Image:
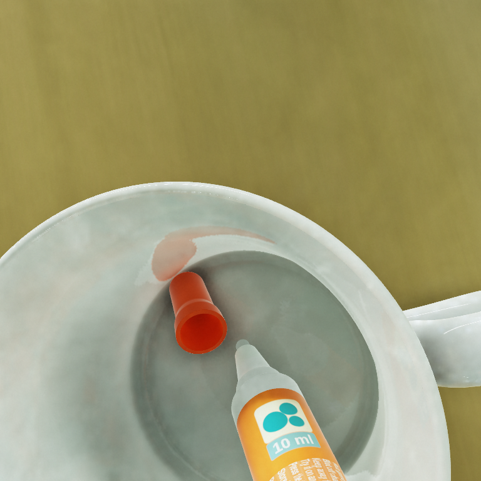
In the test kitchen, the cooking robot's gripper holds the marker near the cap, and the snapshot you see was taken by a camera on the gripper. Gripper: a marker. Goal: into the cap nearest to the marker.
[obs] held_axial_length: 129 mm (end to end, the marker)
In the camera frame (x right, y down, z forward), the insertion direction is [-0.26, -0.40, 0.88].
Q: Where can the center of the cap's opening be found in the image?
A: (201, 332)
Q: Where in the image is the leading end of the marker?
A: (241, 343)
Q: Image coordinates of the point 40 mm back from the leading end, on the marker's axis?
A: (286, 451)
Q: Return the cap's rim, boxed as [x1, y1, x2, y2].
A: [180, 313, 222, 350]
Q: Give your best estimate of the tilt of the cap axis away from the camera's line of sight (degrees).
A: 36 degrees
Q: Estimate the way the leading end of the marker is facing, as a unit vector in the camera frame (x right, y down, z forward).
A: [-0.23, -0.37, 0.90]
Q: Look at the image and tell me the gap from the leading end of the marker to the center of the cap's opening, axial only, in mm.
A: 12 mm
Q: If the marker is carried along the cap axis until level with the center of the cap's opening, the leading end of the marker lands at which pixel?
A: (231, 320)
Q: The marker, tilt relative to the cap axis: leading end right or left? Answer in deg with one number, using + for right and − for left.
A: 1
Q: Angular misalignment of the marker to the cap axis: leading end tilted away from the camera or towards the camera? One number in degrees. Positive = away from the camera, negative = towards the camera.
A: 3
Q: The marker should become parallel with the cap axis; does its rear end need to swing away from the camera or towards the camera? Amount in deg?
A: away, 3 degrees
